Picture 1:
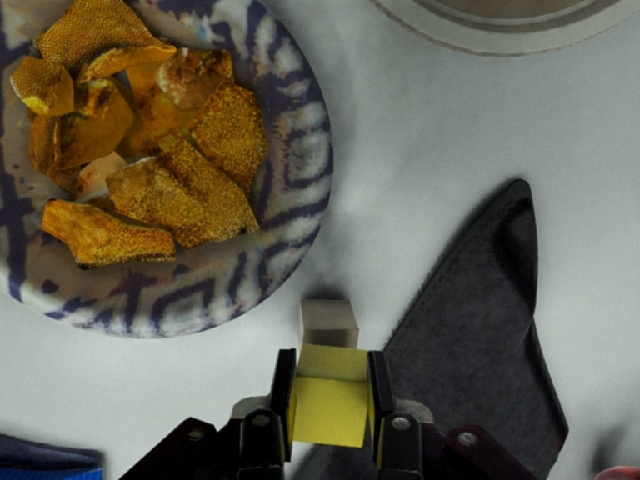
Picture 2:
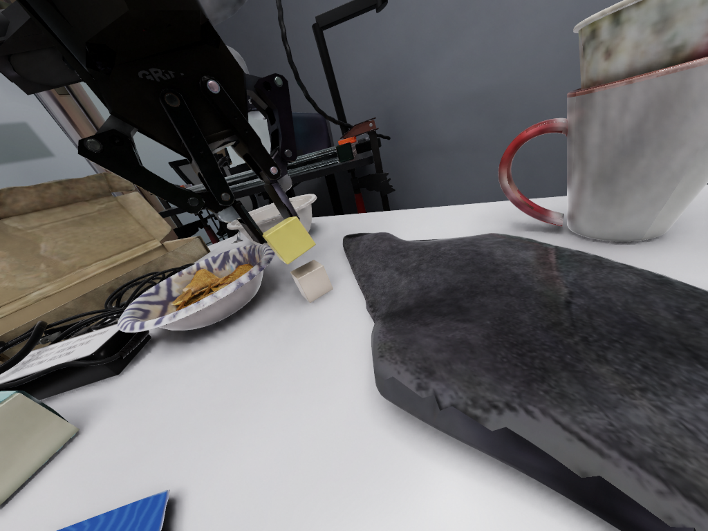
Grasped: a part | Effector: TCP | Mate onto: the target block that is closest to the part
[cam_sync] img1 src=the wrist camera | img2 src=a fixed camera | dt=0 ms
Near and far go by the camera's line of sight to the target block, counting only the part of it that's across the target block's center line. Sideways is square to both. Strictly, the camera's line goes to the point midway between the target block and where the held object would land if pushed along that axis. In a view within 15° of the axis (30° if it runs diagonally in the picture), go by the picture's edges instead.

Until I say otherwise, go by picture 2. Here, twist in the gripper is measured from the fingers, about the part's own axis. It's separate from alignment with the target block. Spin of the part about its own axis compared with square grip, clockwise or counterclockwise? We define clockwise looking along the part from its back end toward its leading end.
Clockwise
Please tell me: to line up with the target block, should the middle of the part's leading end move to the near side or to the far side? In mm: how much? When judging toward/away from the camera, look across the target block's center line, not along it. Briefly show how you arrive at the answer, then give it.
Picture 2: leading end at [297, 252], target block at [306, 268]
Picture 1: leading end at [331, 376], target block at [329, 348]
Let g be the gap along the axis, d the offset away from picture 2's camera, and s the offset to the right in picture 2
s ≈ -1.3 mm
In picture 2 it looks 15.7 mm out along the axis: 0.91 g + 0.41 d = 15.7
In picture 1 it looks 11.7 mm out along the axis: 0.58 g - 0.7 d + 0.41 s = 11.7
Solving: g = 18.3 mm, d = -2.3 mm
Final answer: Far side, 2.3 mm
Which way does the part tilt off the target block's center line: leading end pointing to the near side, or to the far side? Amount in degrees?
Near side, 6°
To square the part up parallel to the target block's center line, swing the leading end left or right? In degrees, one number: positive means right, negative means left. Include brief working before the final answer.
Leading end at [297, 252]
20 mm back along its center line: [284, 233]
If it were straight, that would be at [289, 232]
The difference has a component of 4.7 px left
At about 1.21 px/mm, that's 4.7 / 1.21 = 3.9 mm
Its back end leans asin(3.9 / 20) = 11° that way, so its leading end points right
Final answer: -11
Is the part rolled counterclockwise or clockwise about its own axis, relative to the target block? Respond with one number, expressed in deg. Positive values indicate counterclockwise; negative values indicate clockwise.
-1
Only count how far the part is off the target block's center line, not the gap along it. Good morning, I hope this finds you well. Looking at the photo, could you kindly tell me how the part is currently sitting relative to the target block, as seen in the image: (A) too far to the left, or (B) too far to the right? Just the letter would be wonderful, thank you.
A
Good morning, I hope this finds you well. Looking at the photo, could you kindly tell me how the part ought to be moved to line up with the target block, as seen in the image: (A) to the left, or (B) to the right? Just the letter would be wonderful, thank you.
B
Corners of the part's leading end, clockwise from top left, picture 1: [301, 342], [368, 349], [361, 408], [296, 401]
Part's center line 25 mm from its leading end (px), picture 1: [331, 407]
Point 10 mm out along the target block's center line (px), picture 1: [333, 361]
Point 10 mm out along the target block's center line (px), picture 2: [302, 259]
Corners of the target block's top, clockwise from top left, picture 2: [289, 271], [313, 259], [323, 264], [297, 279]
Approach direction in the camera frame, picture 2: [0.26, 0.85, 0.47]
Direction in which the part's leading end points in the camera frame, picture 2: [0.46, 0.79, 0.41]
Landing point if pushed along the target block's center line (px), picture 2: [305, 269]
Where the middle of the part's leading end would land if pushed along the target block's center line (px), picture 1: [326, 352]
